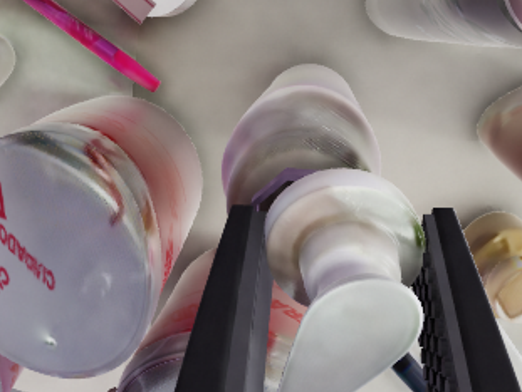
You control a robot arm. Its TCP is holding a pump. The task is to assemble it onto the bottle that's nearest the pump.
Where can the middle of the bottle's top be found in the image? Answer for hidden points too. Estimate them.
(304, 227)
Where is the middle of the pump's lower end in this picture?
(340, 234)
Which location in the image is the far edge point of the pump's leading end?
(343, 292)
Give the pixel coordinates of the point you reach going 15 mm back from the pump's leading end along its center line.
(346, 282)
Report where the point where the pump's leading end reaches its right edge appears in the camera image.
(416, 229)
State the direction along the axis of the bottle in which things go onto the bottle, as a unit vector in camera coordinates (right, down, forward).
[-0.11, -0.31, 0.95]
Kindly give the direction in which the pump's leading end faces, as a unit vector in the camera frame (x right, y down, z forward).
[-0.11, -0.48, 0.87]
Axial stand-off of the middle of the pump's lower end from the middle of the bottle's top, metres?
0.0116 m
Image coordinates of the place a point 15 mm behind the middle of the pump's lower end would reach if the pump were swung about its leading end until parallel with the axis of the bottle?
(346, 268)
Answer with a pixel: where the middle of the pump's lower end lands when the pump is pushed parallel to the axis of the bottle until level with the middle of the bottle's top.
(337, 213)
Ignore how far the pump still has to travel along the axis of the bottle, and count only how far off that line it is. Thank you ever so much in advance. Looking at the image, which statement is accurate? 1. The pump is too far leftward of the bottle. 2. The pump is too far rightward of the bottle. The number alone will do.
2
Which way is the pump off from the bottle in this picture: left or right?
right
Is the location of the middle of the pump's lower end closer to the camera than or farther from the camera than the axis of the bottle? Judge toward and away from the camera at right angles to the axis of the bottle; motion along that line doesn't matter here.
Closer
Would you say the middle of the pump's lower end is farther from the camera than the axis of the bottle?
No
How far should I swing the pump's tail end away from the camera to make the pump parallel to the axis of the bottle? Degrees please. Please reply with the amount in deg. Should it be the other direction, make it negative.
-11
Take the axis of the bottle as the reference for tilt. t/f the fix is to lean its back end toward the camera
true
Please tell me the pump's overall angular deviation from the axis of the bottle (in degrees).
11
